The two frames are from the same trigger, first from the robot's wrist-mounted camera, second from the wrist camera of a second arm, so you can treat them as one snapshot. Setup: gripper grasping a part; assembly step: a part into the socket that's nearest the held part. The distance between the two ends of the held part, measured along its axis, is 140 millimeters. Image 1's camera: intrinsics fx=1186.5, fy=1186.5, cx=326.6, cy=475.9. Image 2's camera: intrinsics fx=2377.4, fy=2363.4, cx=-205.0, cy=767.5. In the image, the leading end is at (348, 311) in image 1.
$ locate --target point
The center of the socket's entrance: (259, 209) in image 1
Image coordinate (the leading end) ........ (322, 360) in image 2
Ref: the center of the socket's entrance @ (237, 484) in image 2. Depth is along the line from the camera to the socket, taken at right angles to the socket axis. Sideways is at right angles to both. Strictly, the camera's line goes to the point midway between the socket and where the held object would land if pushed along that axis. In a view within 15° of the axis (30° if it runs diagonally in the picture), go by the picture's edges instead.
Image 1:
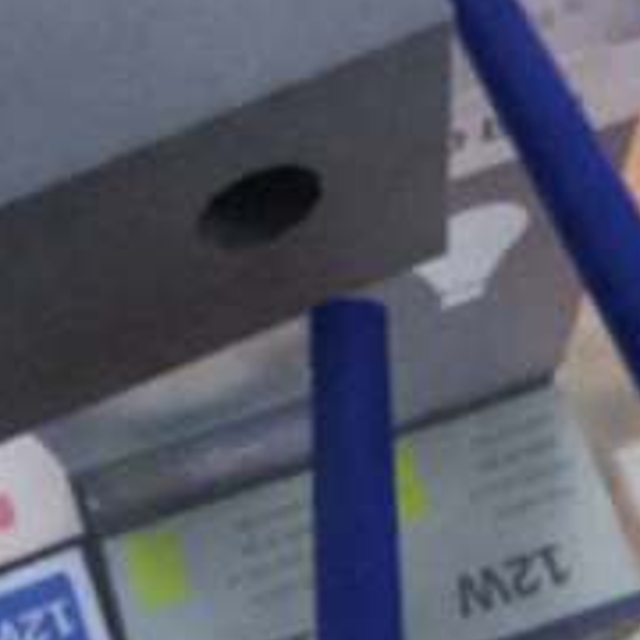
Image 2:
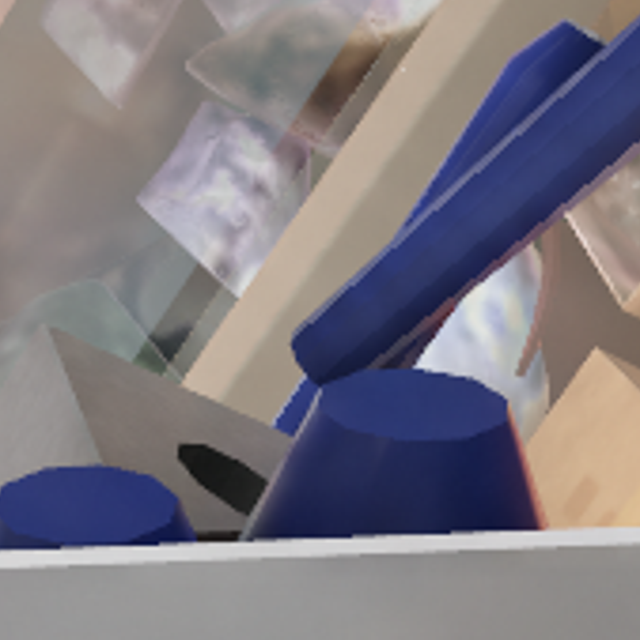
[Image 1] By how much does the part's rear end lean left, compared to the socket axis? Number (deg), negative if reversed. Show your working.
Leading end at (348, 311)
20 mm back along its center line: (355, 508)
If it were straight, that would be at (431, 487)
The difference has a component of 78.0 px left
At about 10.45 px/mm, that's 78.0 / 10.45 = 7.5 mm
Its rear end leans asin(7.5 / 20) = 22° that way, so its leading end points right
Final answer: 22

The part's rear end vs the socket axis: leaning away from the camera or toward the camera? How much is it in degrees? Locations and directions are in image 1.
2° away

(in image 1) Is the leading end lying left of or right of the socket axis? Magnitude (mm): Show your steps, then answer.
Leading end at (348, 311), socket at (259, 209)
Gap along the axis ≈ 13.3 mm
Pushed straight in, it lands at (298, 204)
Its miss has a component of 36.8 px right
Scale that way ≈ 9.78 px/mm
Offset = 36.8 / 9.78 = 3.8 mm
Final answer: 3.8 mm right

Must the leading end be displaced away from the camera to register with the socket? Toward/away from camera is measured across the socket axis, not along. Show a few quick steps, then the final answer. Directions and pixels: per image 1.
Image 1: leading end at (348, 311), socket at (259, 209)
Image 2: leading end at (322, 360), socket at (237, 484)
Let g be the gap along the axis, d the offset away from image 1's camera, and s the offset to the right in image 1
s ≈ 3.8 mm
In image 1 it looks 12.8 mm out along the axis: 0.87 g + 0.5 d - 0.01 s = 12.8
In image 2 it looks 0.1 mm across the axis (right is positive): 0.84 d - 0.54 s = 0.1
Solving: g = 13.3 mm, d = 2.6 mm
Final answer: no
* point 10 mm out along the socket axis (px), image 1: (297, 290)
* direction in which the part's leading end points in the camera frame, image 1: [-0.03, -0.98, 0.21]
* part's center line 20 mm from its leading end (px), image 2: (473, 229)
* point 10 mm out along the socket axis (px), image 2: (295, 399)
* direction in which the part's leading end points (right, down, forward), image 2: [-0.52, 0.46, 0.72]
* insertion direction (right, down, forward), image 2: [-0.45, 0.75, 0.48]
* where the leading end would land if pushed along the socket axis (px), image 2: (245, 473)
